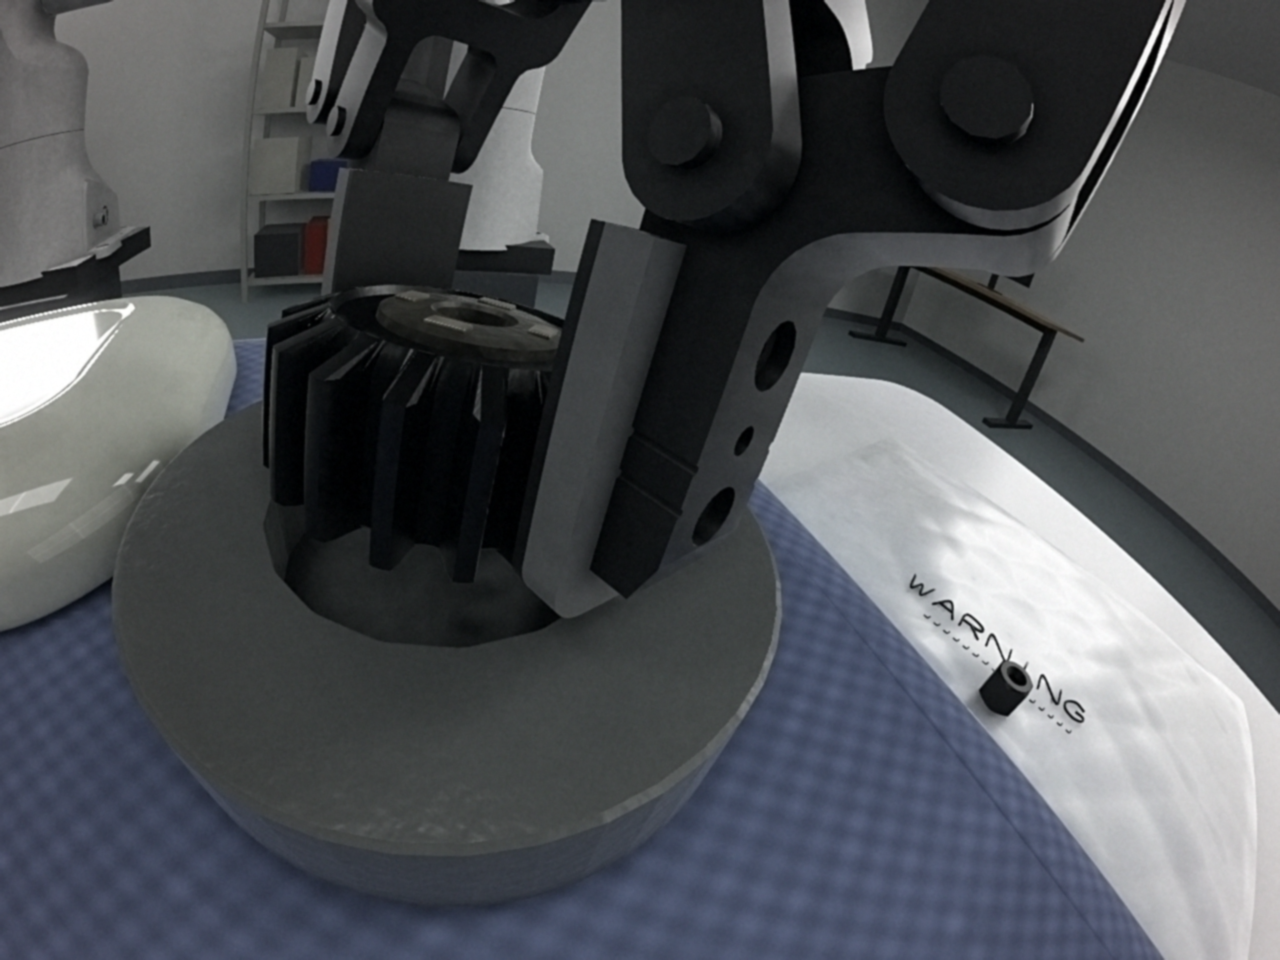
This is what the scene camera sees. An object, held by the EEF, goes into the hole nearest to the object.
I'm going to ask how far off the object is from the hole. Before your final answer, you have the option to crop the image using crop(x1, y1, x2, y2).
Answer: crop(10, 150, 760, 900)
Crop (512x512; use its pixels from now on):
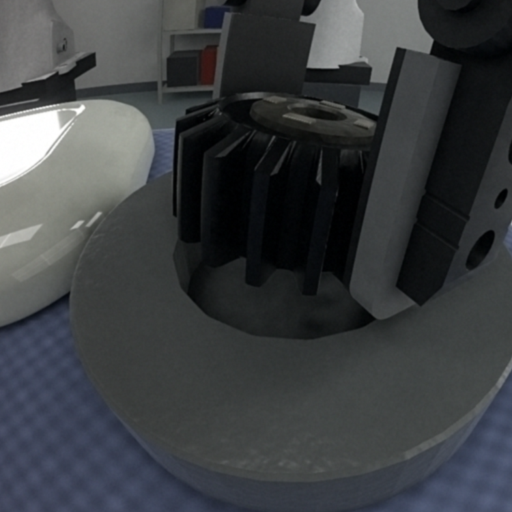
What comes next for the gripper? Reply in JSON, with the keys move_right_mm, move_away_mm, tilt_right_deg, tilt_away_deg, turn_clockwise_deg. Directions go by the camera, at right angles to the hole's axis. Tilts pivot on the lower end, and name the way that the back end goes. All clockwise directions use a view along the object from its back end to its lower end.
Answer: {"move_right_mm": 0.0, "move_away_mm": -0.7, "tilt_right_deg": -7, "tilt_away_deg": -5, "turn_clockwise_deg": 0}
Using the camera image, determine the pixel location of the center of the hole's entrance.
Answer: (296, 239)
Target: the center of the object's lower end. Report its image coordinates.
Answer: (297, 217)
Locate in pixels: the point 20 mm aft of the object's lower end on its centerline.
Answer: (314, 124)
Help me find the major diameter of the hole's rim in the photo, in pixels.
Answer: 246 px
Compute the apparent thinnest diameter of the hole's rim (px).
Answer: 159 px
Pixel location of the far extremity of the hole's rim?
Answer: (298, 180)
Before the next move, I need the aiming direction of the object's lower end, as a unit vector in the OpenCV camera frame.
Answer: [-0.30, 0.86, 0.41]
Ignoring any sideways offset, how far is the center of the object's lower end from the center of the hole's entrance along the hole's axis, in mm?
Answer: 5.3 mm
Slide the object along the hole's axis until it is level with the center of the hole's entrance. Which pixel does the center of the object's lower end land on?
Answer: (296, 237)
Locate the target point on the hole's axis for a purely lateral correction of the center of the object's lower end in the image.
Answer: (296, 218)
